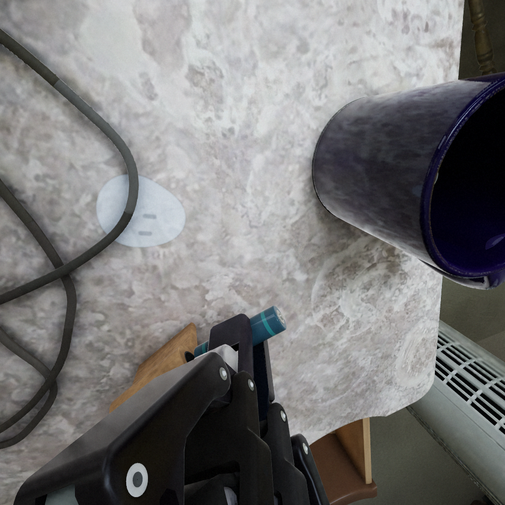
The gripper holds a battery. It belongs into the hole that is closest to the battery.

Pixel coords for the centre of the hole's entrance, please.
[194, 363]
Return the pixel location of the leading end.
[200, 359]
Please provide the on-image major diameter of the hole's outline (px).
27
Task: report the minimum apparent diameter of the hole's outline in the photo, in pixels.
10
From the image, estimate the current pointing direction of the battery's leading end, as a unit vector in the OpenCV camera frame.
[-0.84, 0.50, 0.20]
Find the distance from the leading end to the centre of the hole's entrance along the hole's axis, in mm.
5
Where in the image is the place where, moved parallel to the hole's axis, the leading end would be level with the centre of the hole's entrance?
[193, 365]
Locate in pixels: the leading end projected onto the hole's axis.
[201, 357]
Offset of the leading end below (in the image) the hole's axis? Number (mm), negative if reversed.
0
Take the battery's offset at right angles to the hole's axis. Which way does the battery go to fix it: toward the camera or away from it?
Away from the camera, 3 mm.
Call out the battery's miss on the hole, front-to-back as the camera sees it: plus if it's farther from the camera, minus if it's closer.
-3 mm
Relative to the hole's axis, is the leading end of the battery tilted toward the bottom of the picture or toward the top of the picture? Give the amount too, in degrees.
11° up
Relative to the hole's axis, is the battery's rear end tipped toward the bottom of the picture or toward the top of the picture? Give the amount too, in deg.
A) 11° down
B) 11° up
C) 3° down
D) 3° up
A
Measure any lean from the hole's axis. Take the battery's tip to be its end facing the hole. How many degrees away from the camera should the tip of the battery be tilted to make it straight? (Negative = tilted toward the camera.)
-10°
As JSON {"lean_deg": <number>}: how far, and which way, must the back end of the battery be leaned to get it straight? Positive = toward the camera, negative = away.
{"lean_deg": -10}
